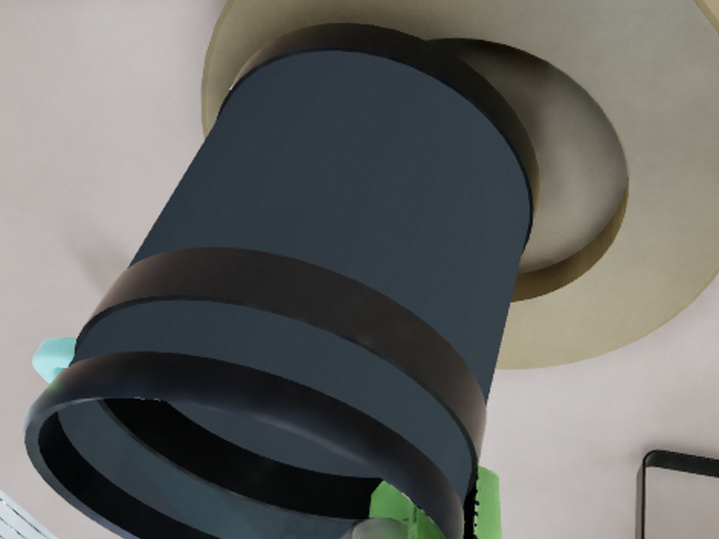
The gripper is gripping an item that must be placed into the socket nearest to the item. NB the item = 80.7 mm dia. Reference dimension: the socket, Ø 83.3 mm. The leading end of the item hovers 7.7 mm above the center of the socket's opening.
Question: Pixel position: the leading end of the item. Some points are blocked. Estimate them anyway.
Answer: (383, 170)

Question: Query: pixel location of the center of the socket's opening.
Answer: (469, 190)

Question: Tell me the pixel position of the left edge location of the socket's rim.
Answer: (318, 136)

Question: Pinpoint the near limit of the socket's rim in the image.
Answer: (523, 50)

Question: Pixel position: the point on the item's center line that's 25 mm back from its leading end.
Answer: (355, 239)

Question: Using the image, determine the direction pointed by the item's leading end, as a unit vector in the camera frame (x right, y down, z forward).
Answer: [0.19, -0.79, 0.58]

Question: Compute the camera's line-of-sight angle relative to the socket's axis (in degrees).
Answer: 37

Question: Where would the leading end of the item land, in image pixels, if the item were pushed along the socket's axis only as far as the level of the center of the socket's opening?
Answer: (390, 153)

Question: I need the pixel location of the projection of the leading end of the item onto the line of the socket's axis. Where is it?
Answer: (465, 208)

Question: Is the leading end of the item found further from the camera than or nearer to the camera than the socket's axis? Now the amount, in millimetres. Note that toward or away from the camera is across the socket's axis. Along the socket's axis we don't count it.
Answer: 2.6 mm nearer

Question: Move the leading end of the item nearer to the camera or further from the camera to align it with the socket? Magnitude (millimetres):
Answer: 2.6 mm further

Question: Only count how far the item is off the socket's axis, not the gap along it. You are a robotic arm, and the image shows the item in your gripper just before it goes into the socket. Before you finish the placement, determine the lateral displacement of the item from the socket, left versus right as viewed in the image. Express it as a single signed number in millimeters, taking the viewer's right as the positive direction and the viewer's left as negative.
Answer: -22.8 mm

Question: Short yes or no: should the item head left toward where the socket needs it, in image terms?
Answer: No

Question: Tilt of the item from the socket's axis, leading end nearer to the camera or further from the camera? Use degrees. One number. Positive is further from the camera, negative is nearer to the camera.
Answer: -5

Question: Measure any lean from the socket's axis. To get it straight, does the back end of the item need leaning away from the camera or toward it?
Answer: Toward the camera

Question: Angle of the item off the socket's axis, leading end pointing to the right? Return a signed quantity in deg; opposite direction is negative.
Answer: 1
